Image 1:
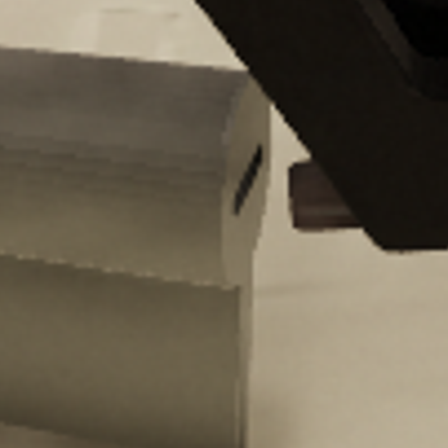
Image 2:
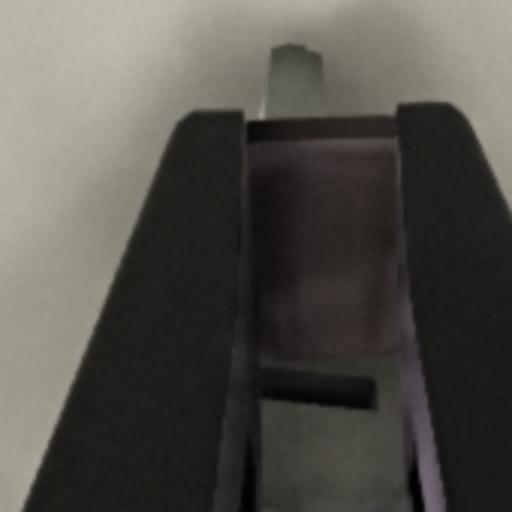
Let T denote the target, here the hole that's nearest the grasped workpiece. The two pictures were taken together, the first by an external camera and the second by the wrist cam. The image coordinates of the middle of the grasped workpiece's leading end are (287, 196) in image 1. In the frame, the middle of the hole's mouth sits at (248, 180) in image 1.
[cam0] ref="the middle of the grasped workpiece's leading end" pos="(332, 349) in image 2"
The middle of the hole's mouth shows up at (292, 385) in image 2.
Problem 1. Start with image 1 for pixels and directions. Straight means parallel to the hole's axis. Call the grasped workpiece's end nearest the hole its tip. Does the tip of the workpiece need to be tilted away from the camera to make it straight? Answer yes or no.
yes
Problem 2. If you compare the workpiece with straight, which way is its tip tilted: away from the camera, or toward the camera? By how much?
Toward the camera, 5 degrees
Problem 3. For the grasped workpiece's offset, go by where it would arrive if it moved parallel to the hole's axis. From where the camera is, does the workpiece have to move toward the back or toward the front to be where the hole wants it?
back
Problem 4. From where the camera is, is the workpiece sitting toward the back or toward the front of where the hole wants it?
front
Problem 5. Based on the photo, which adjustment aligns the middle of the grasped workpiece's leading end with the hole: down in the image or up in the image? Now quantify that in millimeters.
0.8 mm up
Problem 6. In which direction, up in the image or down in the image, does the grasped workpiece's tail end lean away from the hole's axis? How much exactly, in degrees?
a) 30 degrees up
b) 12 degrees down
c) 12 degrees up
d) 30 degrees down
c
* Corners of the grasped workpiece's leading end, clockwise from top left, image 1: (288, 160), (290, 175), (286, 233), (284, 218)
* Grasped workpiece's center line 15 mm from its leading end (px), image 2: (319, 190)
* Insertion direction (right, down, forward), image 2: [-0.12, 0.79, 0.61]
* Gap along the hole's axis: 3.7 mm
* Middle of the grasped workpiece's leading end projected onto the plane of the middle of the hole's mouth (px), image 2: (322, 390)
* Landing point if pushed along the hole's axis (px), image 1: (242, 190)
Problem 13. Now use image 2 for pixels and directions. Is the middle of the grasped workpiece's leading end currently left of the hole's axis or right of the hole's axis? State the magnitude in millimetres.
1.7 mm right
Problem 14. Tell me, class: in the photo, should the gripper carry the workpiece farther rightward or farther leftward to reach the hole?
It should carry it farther leftward.
